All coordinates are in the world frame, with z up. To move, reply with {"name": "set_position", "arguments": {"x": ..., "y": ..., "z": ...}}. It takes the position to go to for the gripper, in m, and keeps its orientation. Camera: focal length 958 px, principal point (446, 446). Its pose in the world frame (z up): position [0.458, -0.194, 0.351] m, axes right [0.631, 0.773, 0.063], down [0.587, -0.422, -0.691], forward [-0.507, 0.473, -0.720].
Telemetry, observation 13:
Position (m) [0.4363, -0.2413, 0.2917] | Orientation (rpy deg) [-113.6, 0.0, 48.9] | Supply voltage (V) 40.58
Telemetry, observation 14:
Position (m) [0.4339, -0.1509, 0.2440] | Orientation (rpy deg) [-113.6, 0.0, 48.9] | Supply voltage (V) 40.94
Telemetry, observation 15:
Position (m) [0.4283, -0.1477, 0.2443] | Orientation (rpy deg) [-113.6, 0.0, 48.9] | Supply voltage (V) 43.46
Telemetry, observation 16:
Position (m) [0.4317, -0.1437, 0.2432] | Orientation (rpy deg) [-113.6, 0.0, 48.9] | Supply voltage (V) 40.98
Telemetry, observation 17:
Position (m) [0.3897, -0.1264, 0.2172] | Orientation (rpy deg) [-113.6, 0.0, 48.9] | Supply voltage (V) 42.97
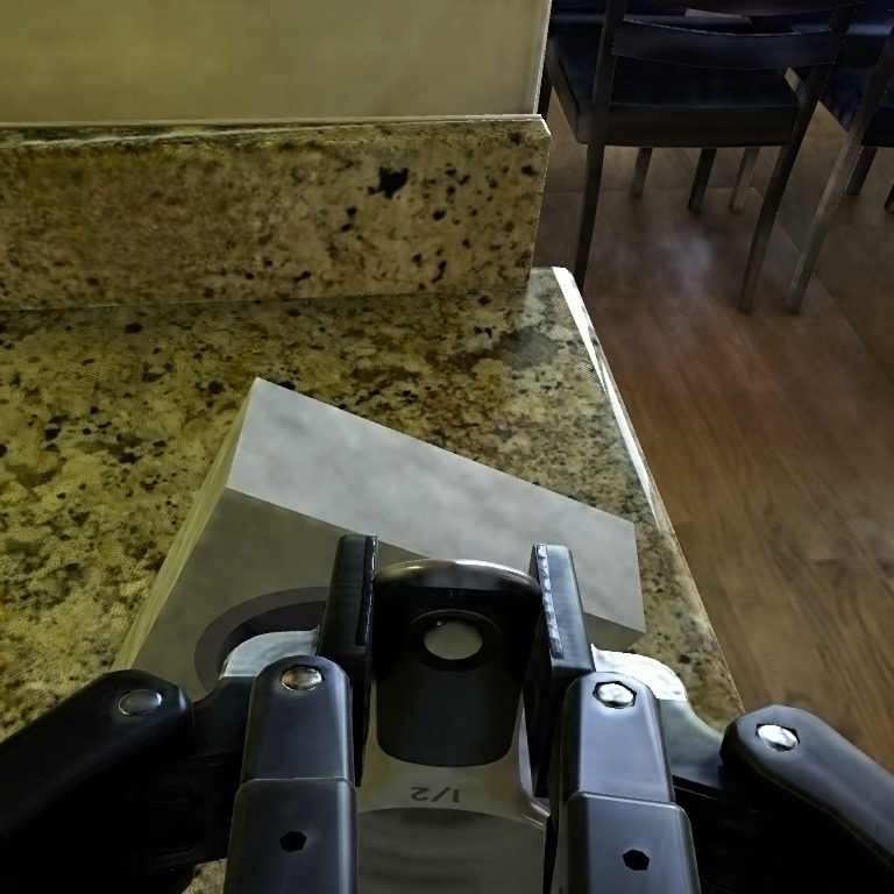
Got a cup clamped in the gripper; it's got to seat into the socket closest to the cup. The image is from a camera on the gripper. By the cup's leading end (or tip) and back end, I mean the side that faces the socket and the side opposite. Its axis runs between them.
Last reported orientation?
[-113.6, 0.0, 48.9]

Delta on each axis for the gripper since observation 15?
[-0.0386, 0.0213, -0.0271]

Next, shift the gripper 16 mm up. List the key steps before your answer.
Now at [0.3897, -0.1264, 0.2172]
Move by [0.0000, 0.0000, 0.0160]
x: 0.3897 + 0.0000 = 0.3897
y: -0.1264 + 0.0000 = -0.1264
z: 0.2172 + 0.0160 = 0.2332
Answer: {"name": "set_position", "arguments": {"x": 0.3897, "y": -0.1264, "z": 0.2332}}
